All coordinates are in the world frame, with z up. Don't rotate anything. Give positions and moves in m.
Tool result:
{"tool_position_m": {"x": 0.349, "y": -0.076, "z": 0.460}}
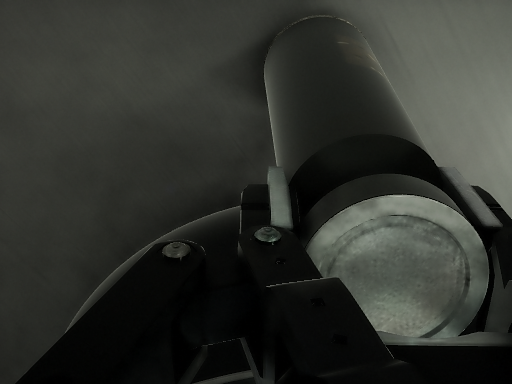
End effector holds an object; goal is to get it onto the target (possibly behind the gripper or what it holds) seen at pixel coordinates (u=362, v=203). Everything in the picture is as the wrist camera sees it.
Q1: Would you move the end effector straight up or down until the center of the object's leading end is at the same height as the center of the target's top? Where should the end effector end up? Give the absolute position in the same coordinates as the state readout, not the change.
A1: {"x": 0.349, "y": -0.076, "z": 0.441}

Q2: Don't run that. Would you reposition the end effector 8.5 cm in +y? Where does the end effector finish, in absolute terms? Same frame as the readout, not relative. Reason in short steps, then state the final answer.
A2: Now at {"x": 0.349, "y": -0.076, "z": 0.460}
Move by {"x": 0.000, "y": 0.085, "z": 0.000}
x: 0.349 + 0.000 = 0.349
y: -0.076 + 0.085 = 0.009
z: 0.460 + 0.000 = 0.460
Answer: {"x": 0.349, "y": 0.009, "z": 0.460}
